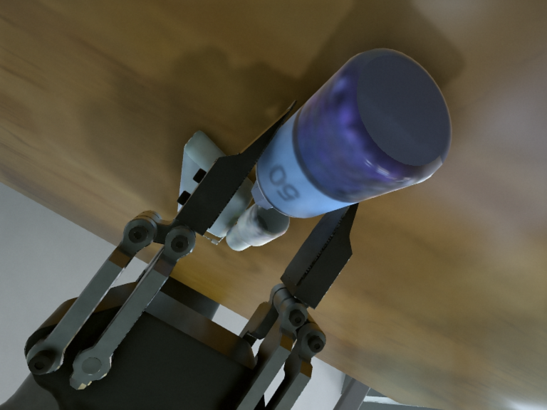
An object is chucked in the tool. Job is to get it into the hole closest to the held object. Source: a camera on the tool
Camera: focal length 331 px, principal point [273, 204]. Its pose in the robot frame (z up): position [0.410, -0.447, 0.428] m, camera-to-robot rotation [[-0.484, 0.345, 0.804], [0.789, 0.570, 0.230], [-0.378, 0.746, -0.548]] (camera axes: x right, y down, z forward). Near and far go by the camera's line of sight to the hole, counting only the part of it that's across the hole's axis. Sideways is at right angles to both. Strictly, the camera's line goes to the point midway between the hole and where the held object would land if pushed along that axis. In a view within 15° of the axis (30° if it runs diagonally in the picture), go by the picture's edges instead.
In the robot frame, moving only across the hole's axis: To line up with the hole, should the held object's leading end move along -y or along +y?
+y
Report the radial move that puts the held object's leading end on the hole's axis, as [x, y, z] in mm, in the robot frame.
[0.1, 10.0, 6.2]
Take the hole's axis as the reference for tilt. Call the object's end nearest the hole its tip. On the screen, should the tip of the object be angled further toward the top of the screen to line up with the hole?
No
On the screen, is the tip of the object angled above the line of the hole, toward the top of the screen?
Yes
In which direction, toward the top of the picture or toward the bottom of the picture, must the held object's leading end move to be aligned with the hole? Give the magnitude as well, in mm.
11.6 mm down
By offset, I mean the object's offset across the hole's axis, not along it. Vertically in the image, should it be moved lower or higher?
Lower
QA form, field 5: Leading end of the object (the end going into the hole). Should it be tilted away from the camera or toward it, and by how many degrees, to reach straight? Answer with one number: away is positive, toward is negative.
-10°
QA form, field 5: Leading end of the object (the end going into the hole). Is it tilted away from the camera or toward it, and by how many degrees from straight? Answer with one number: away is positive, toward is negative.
10°
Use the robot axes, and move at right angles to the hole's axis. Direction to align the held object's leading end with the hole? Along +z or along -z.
+z
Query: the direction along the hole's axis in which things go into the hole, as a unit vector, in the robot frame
[1.00, 0.00, -0.01]
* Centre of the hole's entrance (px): [273, 215]
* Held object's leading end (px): [267, 193]
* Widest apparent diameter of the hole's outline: 36 px
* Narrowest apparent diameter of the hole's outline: 29 px
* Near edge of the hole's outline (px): [260, 225]
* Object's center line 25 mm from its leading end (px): [287, 180]
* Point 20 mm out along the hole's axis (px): [292, 203]
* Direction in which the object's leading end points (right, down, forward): [-0.39, 0.19, 0.90]
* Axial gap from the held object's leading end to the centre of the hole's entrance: 4.9 mm
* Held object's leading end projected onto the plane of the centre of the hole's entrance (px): [262, 196]
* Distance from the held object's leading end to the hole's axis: 11.8 mm
